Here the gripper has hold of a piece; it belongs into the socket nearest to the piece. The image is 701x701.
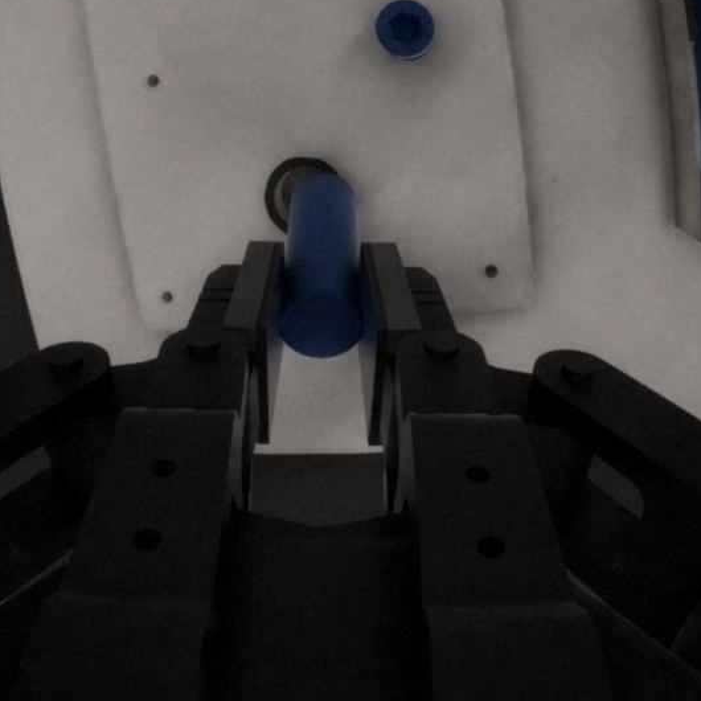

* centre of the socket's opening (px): [305, 199]
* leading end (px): [323, 201]
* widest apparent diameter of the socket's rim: 66 px
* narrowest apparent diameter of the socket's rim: 63 px
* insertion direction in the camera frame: [0.27, -0.25, 0.93]
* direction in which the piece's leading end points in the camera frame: [0.09, -0.54, 0.84]
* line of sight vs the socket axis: 15.5°
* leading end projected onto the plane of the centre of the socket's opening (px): [326, 198]
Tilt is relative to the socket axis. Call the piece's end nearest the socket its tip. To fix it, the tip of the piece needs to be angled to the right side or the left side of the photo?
It needs to be angled to the right side.
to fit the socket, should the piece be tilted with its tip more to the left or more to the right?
right
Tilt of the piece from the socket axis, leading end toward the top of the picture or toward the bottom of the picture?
up
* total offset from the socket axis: 5.4 mm
